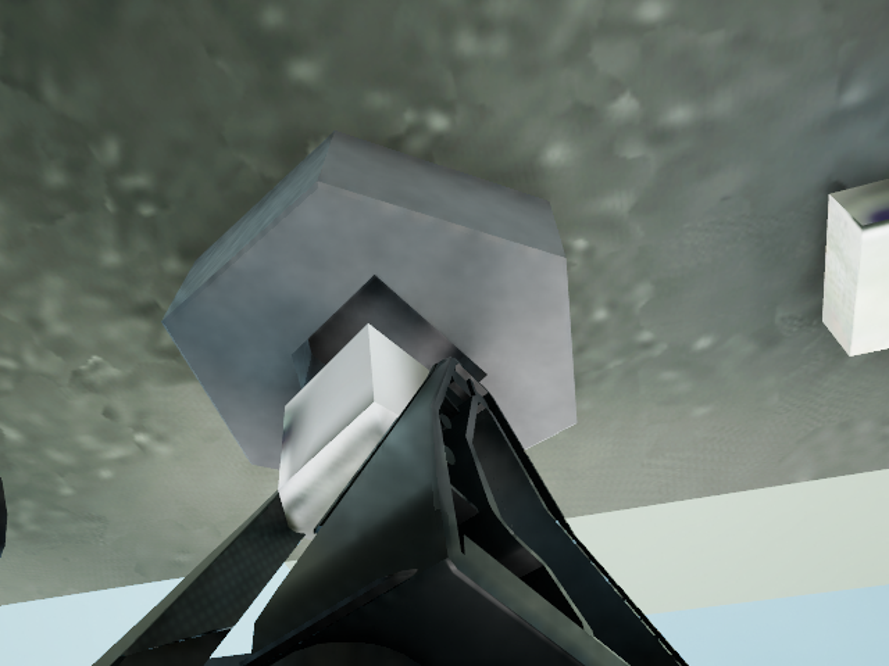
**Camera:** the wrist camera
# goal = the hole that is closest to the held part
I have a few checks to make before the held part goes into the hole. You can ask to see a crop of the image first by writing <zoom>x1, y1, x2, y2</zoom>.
<zoom>230, 170, 590, 530</zoom>
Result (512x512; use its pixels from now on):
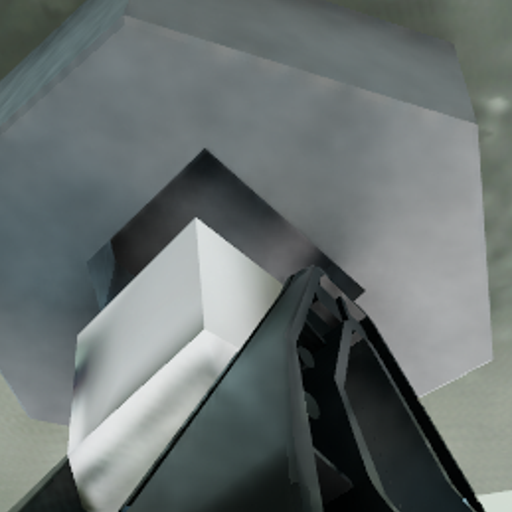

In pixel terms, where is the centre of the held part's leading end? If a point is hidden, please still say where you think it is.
(211, 356)

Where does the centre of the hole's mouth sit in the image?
(219, 295)

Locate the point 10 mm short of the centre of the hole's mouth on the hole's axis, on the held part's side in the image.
(215, 343)

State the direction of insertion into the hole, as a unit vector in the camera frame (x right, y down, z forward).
[-0.01, -0.64, 0.77]

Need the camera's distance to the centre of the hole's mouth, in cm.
13.6 cm

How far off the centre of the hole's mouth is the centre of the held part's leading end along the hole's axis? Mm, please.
13 mm

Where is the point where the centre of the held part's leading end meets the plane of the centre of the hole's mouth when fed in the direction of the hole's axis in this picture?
(217, 295)

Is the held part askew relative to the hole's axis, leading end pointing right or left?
left
